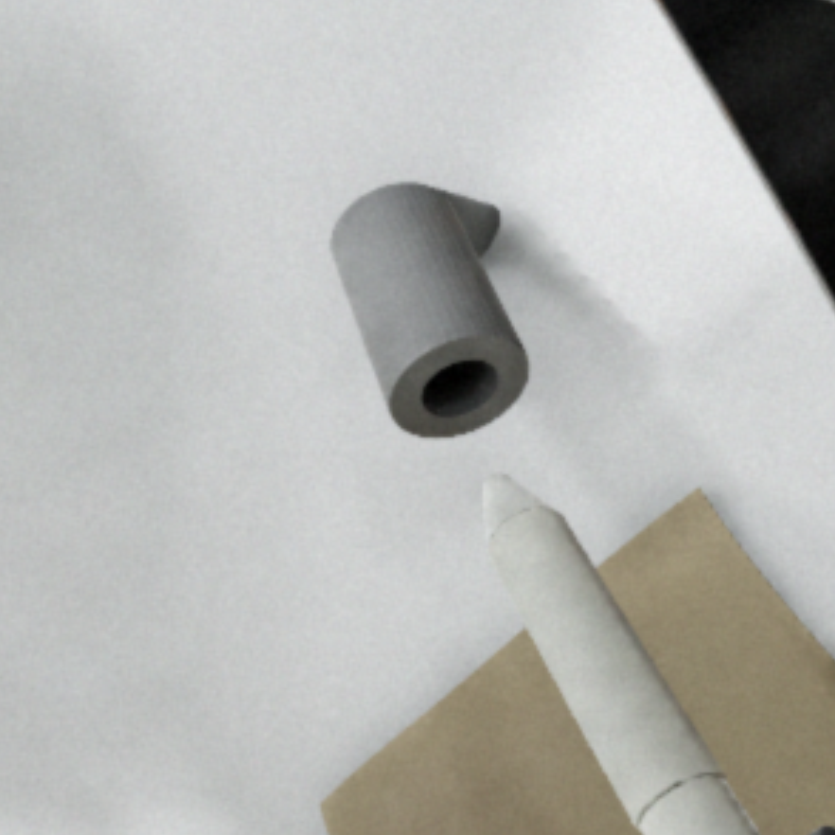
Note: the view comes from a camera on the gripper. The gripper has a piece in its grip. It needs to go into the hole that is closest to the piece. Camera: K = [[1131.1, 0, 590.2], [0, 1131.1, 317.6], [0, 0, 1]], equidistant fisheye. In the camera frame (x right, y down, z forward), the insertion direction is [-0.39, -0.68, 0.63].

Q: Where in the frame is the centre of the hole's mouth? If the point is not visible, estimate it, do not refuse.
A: [460, 389]

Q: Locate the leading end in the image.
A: [495, 480]

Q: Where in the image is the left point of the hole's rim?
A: [423, 405]

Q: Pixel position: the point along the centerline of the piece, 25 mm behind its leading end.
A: [573, 619]

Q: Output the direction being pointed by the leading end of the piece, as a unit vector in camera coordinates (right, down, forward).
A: [-0.42, -0.54, 0.73]

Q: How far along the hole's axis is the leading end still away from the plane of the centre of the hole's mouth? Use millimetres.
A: 23.1 mm

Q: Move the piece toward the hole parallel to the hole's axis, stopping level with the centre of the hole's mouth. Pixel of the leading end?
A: [440, 356]

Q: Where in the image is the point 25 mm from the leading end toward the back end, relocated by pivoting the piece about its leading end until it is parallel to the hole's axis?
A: [567, 641]

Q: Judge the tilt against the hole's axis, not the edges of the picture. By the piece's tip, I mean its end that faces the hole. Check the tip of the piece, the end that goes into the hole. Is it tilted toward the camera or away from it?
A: Away from it

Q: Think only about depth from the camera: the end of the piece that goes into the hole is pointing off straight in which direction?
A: Away from the camera

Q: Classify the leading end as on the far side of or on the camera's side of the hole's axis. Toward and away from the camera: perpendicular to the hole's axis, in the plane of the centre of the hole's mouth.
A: Camera's side
